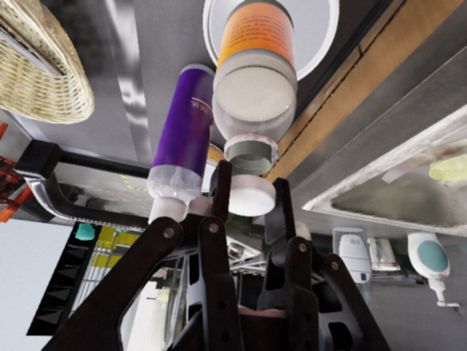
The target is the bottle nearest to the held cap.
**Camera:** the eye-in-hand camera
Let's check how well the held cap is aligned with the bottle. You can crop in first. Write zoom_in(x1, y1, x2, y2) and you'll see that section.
zoom_in(200, 120, 320, 240)
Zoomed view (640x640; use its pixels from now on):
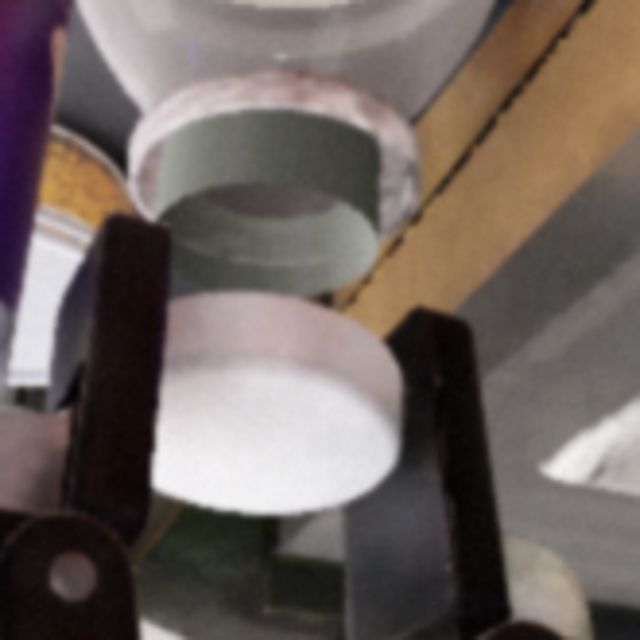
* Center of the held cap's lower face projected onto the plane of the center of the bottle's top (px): (261, 237)
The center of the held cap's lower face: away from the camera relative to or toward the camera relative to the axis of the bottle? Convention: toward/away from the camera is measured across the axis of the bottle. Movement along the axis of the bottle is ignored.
Away
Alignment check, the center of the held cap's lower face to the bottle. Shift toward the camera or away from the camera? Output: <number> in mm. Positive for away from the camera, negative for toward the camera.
-10
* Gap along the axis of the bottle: 19 mm
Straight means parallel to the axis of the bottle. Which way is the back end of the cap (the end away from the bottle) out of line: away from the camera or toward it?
Toward it
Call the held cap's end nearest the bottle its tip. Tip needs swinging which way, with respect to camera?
Toward the camera.
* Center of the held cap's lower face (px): (252, 379)
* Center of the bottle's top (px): (274, 195)
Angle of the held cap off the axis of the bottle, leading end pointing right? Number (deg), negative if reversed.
1
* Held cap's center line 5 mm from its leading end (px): (249, 415)
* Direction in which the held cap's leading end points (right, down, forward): [0.12, -0.81, 0.58]
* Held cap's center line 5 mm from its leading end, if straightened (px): (249, 418)
